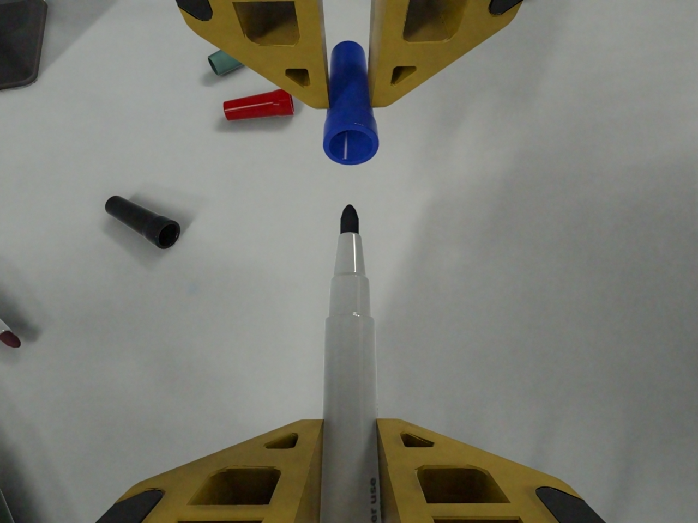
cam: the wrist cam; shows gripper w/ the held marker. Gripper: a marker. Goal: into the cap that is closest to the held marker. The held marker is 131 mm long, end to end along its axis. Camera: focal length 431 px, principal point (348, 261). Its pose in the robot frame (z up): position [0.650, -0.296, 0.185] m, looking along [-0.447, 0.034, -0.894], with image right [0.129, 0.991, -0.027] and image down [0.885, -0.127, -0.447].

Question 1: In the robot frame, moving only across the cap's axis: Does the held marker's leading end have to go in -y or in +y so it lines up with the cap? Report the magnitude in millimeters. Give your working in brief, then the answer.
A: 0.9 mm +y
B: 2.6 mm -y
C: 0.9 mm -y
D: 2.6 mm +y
Move right ≈ 0.8 mm, along [0.11, 0.99, 0.00]
Move away from the camera ≈ -8.2 mm, along [0.04, -0.01, -1.00]
y: 0.8 × 0.99 + -8.2 × -0.01 = 0.9 mm
=> A
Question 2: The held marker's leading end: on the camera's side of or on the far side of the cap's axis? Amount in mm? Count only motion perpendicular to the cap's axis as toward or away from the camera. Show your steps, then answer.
Leading end at (349, 205), cap at (351, 146)
Gap along the axis ≈ 11.6 mm
Pushed straight in, it lands at (348, 169)
Its miss has a component of 22.4 px away from the camera
Scale that way ≈ 2.73 px/mm
Offset = 22.4 / 2.73 = 8.2 mm
=> Far side, 8.2 mm
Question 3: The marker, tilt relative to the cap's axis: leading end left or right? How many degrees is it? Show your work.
Leading end at (349, 205)
50 mm back along its center line: (350, 418)
If it were straight, that would be at (355, 414)
The difference has a component of 5.7 px left
At about 4.98 px/mm, that's 5.7 / 4.98 = 1.1 mm
Its back end leans asin(1.1 / 50) = 1° that way, so its leading end points right
=> Right, 1°
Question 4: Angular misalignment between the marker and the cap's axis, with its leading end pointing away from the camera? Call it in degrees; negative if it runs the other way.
-9
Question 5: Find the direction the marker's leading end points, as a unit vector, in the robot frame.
[-0.99, 0.13, 0.11]
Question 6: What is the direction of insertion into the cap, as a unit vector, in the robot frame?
[-0.99, 0.11, -0.04]
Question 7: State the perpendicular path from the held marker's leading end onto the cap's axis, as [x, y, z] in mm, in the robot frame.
[-0.3, 0.9, 8.2]
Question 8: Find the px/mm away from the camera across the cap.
2.9
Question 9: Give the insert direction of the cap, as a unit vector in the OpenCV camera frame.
[-0.02, -0.87, 0.49]
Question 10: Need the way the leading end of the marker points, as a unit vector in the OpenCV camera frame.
[0.00, -0.94, 0.35]
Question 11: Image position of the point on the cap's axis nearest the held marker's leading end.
(352, 183)
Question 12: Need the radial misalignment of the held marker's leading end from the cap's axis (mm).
8.2 mm
